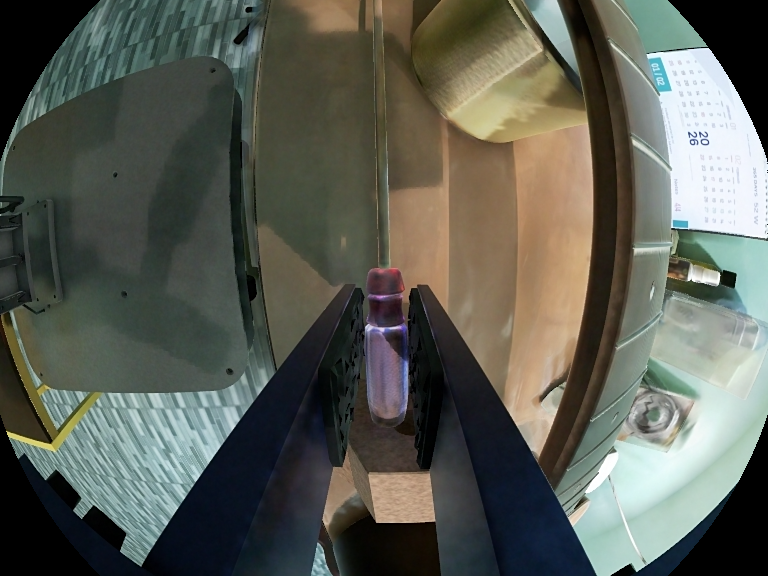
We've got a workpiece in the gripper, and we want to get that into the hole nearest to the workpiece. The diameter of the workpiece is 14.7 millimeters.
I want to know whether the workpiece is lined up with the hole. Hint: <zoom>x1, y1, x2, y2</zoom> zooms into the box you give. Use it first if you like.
<zoom>280, 270, 500, 490</zoom>
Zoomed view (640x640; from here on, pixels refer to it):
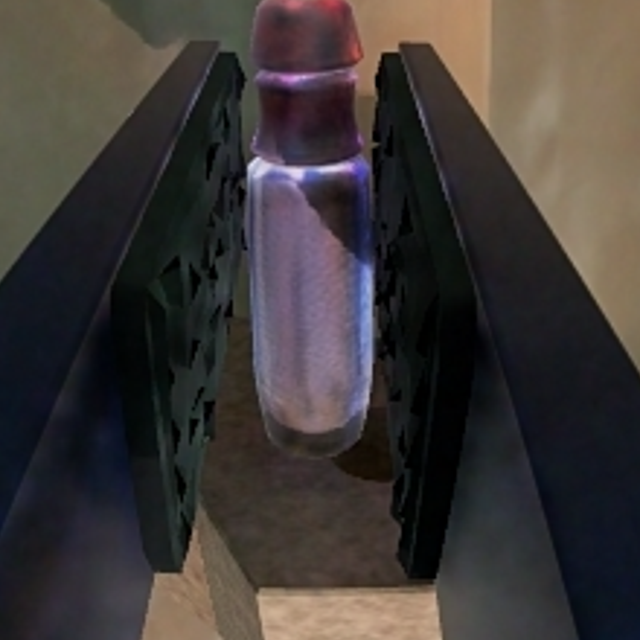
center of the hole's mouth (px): (384, 442)
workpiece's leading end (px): (315, 436)
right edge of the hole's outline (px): (443, 438)
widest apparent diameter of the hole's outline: 116 px
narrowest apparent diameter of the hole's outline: 75 px
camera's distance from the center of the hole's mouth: 11.2 cm
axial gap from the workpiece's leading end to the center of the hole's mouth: 2 mm
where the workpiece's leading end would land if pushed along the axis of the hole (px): (315, 448)
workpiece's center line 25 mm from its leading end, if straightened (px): (305, 276)
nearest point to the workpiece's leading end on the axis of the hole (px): (384, 430)
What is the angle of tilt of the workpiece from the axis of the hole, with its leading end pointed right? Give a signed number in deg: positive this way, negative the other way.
-1
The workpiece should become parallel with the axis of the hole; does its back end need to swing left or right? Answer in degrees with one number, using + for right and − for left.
-1
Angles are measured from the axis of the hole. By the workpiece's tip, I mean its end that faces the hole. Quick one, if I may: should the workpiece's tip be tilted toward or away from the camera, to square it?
Away
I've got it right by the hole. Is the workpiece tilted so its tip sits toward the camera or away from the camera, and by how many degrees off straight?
Tip toward the camera, 7°
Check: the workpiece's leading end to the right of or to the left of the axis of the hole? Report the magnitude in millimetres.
9 mm left
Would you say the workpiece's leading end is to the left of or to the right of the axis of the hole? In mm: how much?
9 mm left
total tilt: 7°
